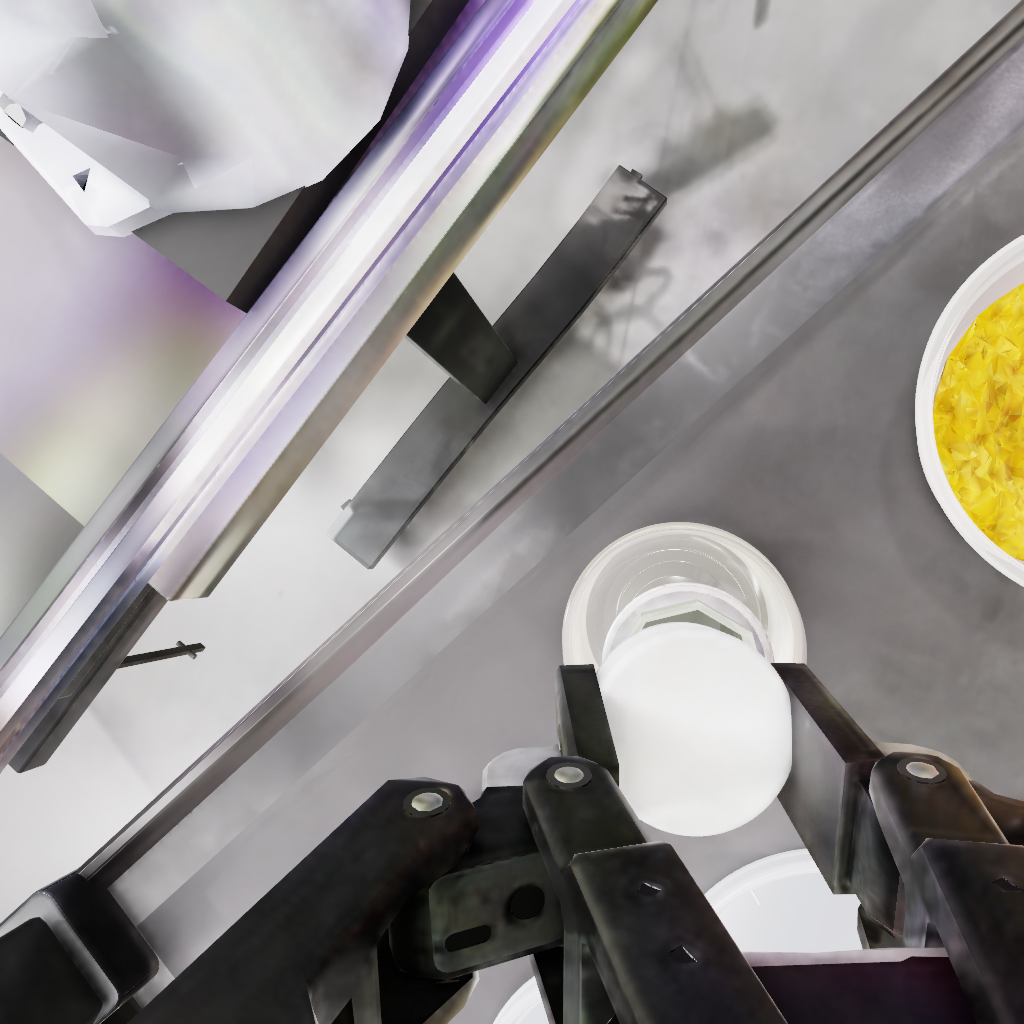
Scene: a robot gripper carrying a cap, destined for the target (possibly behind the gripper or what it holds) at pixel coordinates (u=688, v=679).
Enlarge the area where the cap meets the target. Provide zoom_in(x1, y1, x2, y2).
zoom_in(550, 600, 880, 930)
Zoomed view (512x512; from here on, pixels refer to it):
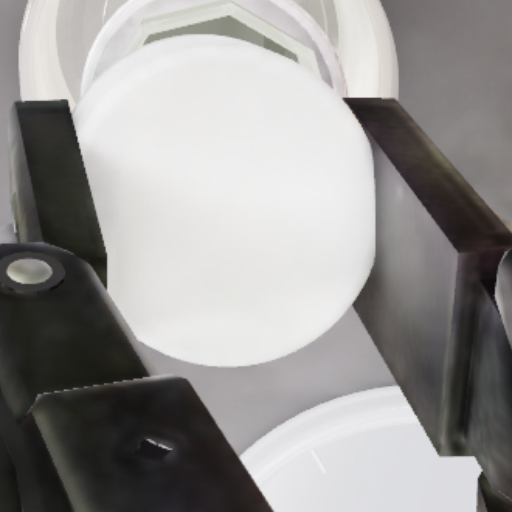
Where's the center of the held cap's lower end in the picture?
(202, 183)
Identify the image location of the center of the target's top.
(215, 123)
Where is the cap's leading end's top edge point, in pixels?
(200, 33)
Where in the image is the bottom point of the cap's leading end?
(204, 335)
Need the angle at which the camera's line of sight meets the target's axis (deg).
8 degrees
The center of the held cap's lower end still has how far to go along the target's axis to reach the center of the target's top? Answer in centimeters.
Hard to tell when looking along the axis: about 0.40 to 2.20 cm. A look from the side would settle it.
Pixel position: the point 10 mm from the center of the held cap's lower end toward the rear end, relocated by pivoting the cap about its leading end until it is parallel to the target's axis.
(205, 200)
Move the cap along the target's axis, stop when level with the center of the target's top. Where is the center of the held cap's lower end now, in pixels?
(201, 173)
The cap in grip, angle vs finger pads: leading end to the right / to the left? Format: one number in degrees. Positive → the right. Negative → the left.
1
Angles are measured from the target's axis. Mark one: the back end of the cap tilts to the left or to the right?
right
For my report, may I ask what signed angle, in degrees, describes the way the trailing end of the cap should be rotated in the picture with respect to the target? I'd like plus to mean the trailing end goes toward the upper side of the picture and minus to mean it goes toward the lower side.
-2°
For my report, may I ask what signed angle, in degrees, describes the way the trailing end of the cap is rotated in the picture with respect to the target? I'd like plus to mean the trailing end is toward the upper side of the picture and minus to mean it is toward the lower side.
+2°
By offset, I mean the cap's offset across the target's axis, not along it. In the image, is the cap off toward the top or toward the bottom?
Bottom
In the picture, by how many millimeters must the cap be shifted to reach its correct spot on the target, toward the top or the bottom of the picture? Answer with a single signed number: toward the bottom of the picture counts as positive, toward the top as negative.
-6.0 mm
